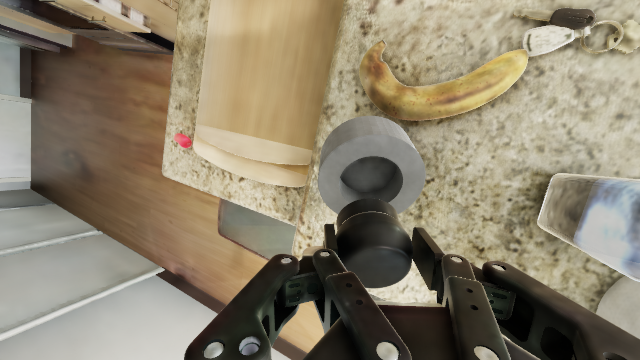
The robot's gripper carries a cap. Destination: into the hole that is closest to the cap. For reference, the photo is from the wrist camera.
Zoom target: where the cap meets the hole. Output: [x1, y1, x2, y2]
[260, 120, 430, 290]
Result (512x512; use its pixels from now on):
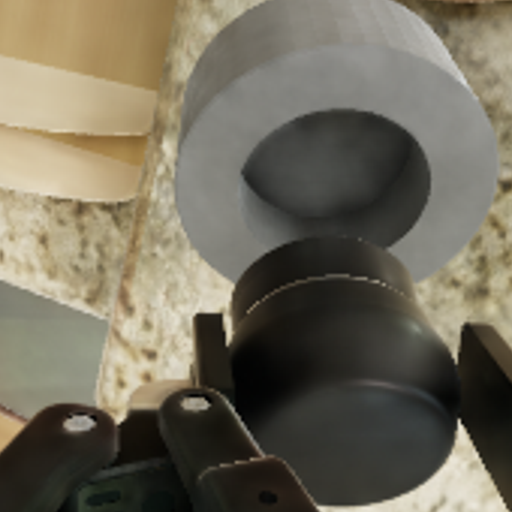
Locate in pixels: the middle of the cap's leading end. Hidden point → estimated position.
(322, 308)
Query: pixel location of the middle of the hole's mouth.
(332, 193)
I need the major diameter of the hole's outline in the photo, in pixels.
195 px
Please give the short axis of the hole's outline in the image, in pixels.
154 px
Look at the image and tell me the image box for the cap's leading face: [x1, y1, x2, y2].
[229, 235, 416, 371]
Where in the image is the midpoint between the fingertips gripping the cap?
(335, 349)
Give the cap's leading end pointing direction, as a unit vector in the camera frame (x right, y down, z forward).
[0.04, -0.55, 0.84]
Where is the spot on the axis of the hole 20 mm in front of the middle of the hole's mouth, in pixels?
(341, 234)
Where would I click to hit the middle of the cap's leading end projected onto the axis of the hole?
(353, 288)
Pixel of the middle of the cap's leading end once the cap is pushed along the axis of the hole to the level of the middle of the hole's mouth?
(306, 211)
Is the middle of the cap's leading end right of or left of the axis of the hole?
left
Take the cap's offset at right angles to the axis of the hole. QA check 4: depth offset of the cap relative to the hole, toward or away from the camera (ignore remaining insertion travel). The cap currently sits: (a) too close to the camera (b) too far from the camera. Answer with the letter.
b
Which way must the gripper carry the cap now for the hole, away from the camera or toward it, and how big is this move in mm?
Toward the camera, 5 mm.
